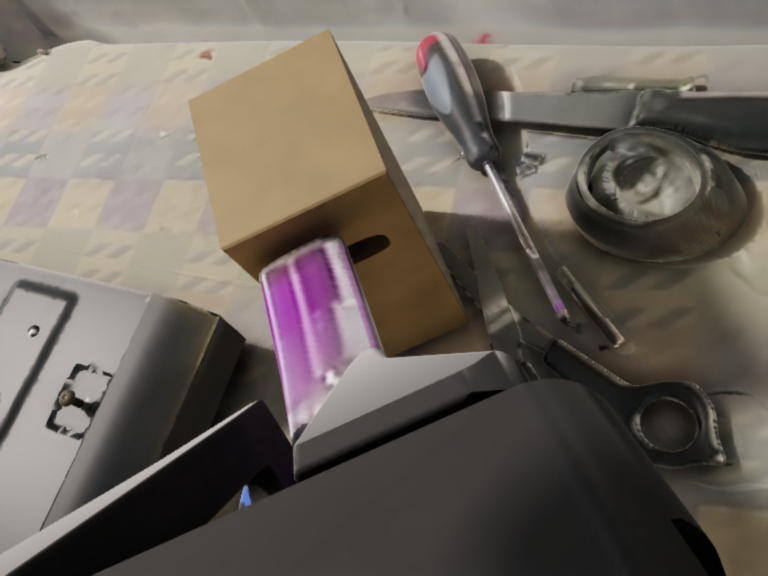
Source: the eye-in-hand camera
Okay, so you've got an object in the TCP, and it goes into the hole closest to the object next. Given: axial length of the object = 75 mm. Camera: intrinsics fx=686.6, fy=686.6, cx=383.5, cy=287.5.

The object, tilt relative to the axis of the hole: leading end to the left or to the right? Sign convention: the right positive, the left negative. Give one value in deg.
1
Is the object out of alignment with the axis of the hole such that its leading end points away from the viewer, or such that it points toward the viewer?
Away
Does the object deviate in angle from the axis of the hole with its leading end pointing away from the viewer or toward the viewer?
Away
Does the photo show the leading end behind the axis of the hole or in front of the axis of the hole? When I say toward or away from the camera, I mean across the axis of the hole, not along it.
In front
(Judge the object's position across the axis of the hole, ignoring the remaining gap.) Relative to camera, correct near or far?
Far
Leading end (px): (300, 257)
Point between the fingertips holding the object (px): (327, 403)
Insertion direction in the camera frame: [-0.29, -0.81, 0.51]
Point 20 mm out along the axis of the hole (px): (367, 321)
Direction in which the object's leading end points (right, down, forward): [-0.25, -0.69, 0.68]
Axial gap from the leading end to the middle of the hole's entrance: 3.7 mm
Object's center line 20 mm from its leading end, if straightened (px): (320, 325)
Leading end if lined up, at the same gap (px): (349, 268)
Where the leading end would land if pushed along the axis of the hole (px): (297, 246)
